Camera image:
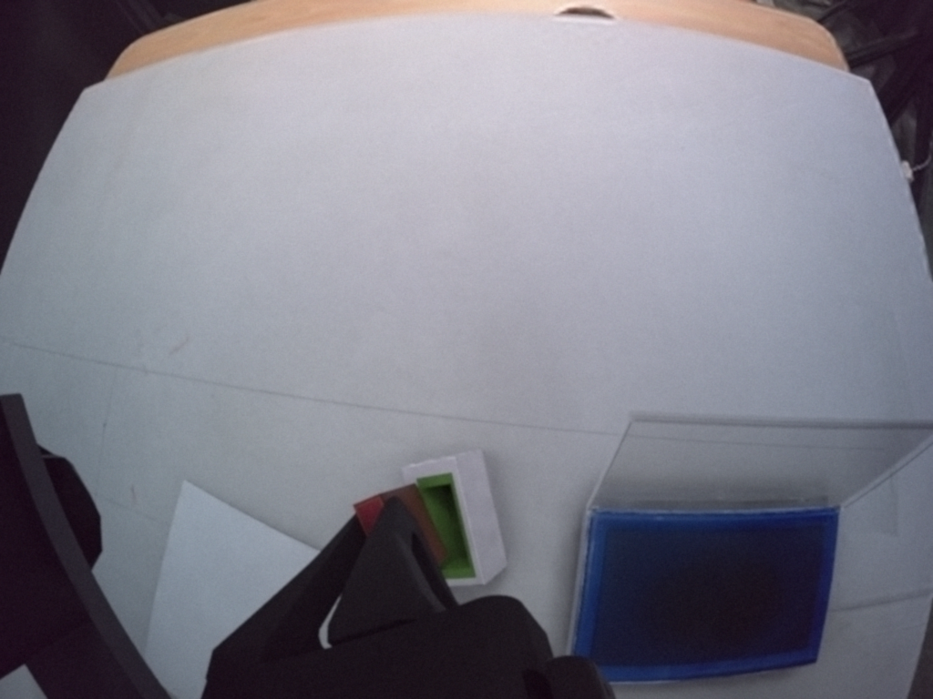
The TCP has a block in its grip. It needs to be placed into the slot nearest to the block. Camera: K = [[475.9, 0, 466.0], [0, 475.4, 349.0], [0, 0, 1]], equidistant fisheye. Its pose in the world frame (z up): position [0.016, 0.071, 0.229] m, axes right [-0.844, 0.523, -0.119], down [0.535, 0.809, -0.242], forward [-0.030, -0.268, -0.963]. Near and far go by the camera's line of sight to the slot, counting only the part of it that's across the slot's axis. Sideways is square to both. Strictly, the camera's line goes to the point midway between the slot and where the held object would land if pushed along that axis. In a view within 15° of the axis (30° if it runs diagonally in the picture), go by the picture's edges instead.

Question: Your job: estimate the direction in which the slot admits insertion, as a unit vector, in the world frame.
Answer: [-0.37, 0.05, -0.93]
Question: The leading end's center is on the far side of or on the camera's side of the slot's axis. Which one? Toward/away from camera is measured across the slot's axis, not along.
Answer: Far side
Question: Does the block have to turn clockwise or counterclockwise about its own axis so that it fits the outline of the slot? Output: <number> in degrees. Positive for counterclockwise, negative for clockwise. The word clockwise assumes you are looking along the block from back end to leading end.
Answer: -12
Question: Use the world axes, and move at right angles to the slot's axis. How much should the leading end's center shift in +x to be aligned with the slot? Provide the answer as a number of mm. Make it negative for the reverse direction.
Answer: -5.4
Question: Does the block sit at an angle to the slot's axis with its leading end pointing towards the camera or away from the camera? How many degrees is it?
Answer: Away, 18 degrees
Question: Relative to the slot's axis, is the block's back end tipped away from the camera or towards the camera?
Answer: Towards
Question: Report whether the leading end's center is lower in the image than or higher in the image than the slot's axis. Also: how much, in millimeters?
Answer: Higher, 6.2 mm
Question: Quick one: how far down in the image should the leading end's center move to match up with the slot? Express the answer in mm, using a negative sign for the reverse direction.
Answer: 6.2
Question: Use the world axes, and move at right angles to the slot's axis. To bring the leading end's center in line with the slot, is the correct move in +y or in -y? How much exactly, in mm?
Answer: +y, 6.5 mm
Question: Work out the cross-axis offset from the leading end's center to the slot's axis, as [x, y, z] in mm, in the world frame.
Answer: [-5.4, 6.5, 2.5]
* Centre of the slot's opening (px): (445, 528)
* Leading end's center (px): (421, 523)
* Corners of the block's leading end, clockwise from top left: (393, 491), (416, 482), (448, 554), (426, 563)
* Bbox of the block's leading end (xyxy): [393, 482, 448, 563]
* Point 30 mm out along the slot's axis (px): (403, 549)
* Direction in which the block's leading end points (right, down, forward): [0.17, 0.19, 0.97]
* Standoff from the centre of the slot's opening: 4.7 mm
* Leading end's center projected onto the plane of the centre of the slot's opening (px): (427, 520)
